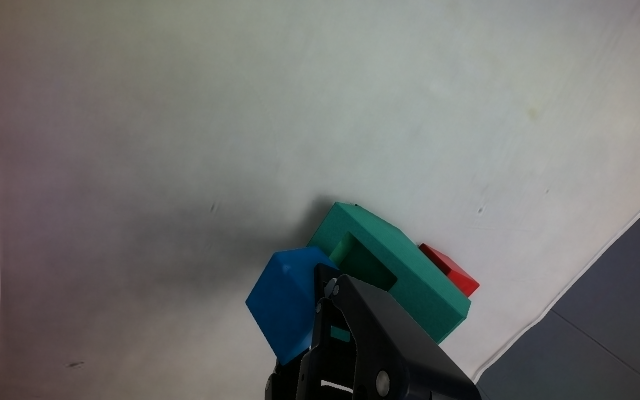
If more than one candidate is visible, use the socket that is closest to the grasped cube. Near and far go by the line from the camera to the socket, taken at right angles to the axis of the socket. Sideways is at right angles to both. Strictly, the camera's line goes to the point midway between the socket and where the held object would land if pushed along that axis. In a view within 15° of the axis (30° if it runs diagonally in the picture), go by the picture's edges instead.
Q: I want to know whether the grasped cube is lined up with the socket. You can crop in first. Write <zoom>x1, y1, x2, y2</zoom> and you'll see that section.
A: <zoom>250, 210, 440, 400</zoom>
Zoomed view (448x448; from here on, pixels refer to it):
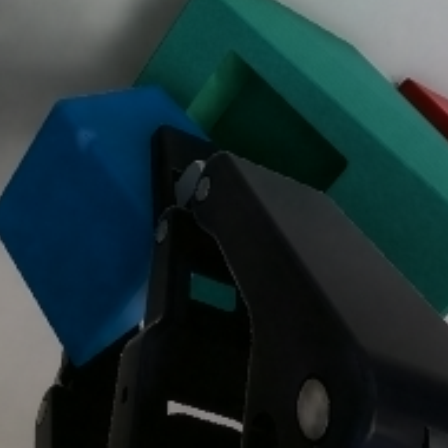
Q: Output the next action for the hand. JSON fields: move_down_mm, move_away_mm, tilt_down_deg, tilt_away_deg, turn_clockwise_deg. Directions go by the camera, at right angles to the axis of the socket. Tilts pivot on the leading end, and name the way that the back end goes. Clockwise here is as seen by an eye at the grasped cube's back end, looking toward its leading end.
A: {"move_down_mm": -1.4, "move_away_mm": -28.9, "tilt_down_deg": -3, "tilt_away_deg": 1, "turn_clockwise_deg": 1}
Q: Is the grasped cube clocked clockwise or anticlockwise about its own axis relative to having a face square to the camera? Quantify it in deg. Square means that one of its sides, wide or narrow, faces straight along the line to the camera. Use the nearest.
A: Anticlockwise, 25°
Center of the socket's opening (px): [240, 158]
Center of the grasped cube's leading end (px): [168, 184]
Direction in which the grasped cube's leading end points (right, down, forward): [0.58, 0.08, 0.81]
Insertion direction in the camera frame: [0.61, 0.13, 0.78]
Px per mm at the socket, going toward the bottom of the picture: 3.3
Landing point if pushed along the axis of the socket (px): [175, 182]
